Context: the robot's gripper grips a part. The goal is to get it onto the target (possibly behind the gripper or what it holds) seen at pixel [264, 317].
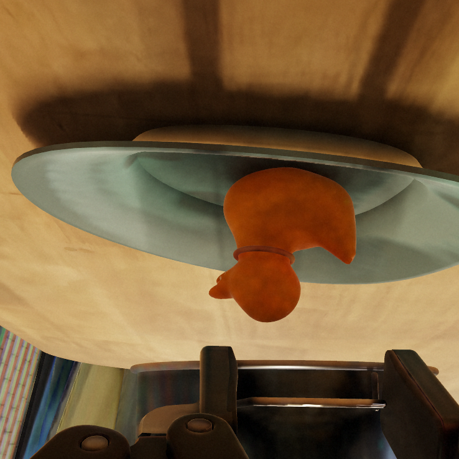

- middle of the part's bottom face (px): [280, 367]
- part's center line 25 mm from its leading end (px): [282, 450]
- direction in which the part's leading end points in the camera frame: [0.01, -0.96, 0.28]
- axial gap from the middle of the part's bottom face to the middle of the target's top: 17.6 mm
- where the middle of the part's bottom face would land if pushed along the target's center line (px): [284, 313]
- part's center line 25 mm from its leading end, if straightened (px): [273, 449]
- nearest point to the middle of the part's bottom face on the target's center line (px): [259, 369]
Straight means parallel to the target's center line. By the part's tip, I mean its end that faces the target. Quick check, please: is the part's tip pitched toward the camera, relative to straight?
Yes
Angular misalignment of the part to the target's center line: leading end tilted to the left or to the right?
left
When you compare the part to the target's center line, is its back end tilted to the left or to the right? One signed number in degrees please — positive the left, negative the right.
-6
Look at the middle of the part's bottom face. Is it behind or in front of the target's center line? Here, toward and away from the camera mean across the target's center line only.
in front
